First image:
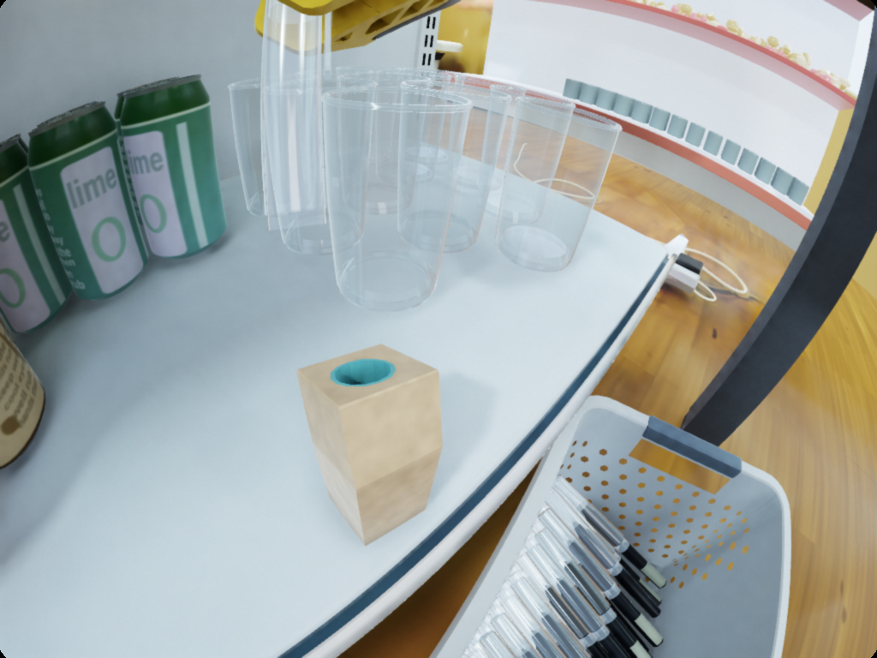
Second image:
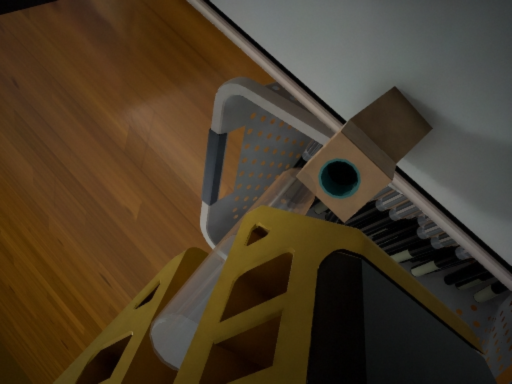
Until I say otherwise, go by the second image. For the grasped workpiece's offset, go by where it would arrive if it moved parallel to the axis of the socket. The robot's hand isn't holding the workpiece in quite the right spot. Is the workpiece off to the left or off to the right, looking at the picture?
It's off to the left.
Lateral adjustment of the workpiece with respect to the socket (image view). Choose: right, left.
Right
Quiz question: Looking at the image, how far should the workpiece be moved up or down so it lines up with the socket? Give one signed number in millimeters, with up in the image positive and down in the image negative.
-7.4 mm
